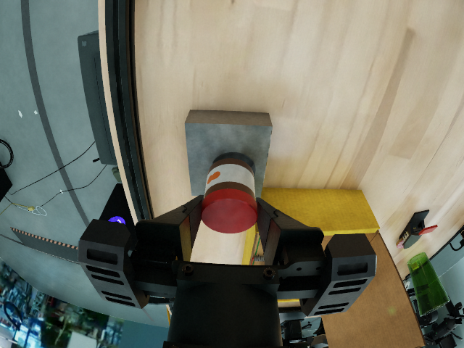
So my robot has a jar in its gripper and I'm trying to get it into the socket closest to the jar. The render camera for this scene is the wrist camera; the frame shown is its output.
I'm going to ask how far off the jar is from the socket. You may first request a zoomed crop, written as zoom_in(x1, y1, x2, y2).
zoom_in(140, 100, 270, 230)
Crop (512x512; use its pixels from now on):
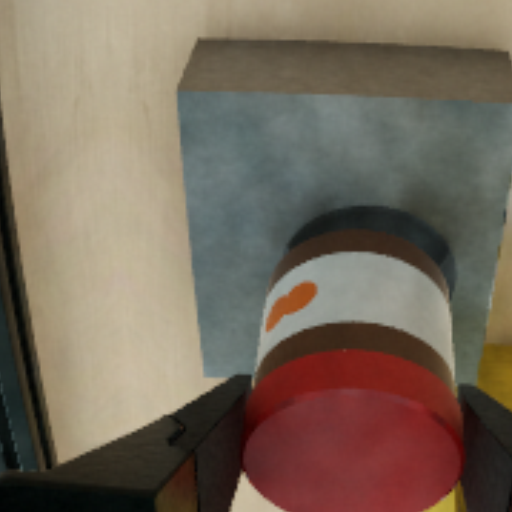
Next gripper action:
Shift the jar 0.0024 m right and 0.0020 m to the far side. Then slide it straight in.
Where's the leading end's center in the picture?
[357, 295]
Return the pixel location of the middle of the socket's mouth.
[367, 277]
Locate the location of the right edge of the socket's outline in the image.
[456, 280]
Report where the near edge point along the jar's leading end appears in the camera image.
[359, 225]
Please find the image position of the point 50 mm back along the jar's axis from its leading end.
[352, 459]
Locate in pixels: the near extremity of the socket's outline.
[369, 205]
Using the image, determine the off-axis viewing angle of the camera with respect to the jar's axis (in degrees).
42°
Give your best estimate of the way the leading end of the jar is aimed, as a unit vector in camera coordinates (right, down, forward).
[0.02, -0.67, 0.75]
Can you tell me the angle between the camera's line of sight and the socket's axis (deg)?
40°
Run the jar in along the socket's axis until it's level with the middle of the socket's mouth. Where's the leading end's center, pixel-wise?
[358, 271]
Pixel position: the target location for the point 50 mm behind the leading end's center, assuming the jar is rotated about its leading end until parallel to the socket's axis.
[353, 456]
